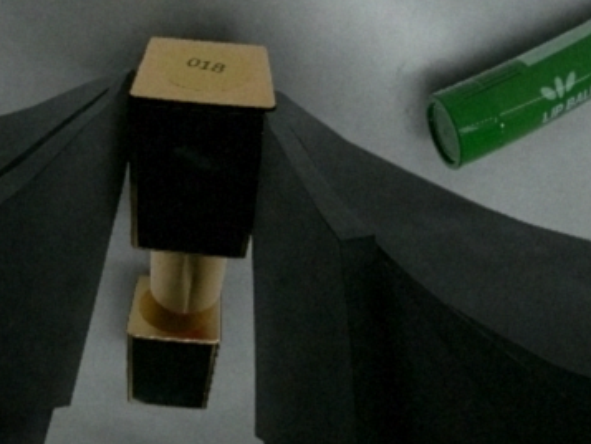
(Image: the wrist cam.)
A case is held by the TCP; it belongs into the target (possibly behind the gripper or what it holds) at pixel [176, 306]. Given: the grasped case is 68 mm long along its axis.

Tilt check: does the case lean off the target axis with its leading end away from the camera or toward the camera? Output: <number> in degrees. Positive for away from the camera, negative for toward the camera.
9
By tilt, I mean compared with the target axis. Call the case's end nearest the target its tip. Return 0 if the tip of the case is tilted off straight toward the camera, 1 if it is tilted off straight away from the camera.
1
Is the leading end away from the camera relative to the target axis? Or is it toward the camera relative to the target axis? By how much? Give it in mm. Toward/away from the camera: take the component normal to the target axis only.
0.4 mm toward
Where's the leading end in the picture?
(184, 297)
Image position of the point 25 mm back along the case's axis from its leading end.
(190, 235)
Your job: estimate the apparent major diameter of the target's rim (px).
75
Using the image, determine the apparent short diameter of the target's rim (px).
51
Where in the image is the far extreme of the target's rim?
(178, 282)
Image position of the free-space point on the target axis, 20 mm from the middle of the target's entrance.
(180, 252)
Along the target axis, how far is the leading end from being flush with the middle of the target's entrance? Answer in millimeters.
4.5 mm
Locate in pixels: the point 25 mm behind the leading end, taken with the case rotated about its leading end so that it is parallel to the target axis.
(191, 224)
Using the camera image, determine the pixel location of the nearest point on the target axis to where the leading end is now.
(177, 295)
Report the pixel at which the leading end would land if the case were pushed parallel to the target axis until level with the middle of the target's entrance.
(183, 308)
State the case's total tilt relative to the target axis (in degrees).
9
